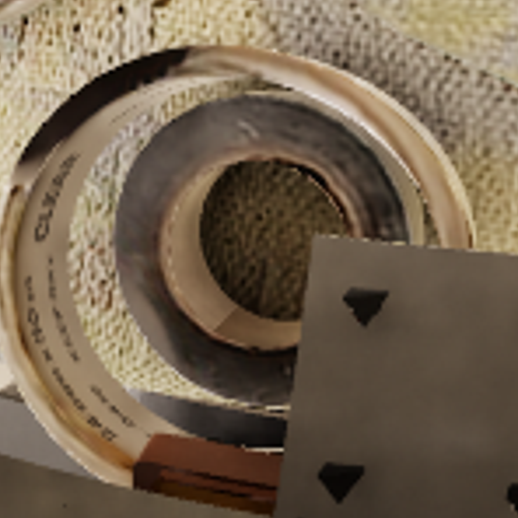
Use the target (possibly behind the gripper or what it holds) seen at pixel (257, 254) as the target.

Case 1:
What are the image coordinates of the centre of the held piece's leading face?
(251, 264)
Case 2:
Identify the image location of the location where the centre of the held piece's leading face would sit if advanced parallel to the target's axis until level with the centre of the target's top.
(260, 258)
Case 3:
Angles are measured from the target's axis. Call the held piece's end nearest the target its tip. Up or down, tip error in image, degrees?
Down 3°
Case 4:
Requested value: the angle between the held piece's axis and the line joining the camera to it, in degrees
15°
